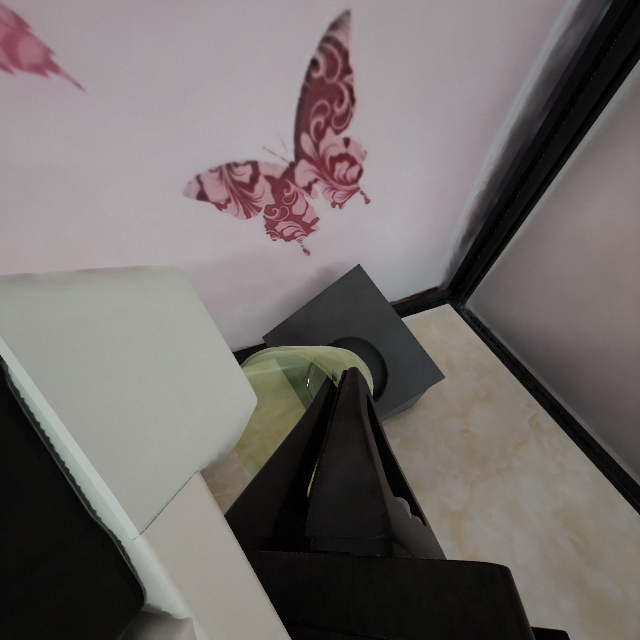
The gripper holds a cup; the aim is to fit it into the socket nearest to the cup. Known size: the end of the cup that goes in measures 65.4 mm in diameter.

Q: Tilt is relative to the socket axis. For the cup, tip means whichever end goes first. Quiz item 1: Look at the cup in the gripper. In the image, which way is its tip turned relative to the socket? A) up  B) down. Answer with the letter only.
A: A
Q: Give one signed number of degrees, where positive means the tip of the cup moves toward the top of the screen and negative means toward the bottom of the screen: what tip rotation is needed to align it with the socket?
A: -4
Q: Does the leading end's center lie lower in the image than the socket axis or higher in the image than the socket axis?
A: Lower
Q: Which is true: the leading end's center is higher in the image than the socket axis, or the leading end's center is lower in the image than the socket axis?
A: Lower
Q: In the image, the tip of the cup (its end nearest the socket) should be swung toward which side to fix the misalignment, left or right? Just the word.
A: left
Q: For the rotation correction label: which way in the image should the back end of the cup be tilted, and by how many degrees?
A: Right, 9°
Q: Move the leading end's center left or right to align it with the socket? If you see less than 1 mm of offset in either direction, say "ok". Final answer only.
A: Right
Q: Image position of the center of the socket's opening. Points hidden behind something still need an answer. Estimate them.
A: [349, 373]
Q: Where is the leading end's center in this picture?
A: [338, 382]
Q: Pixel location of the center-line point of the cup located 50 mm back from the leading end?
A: [313, 400]
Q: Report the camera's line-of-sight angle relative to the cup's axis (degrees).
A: 25°
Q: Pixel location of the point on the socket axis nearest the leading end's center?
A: [348, 374]
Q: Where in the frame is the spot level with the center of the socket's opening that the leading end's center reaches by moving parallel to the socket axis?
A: [340, 380]
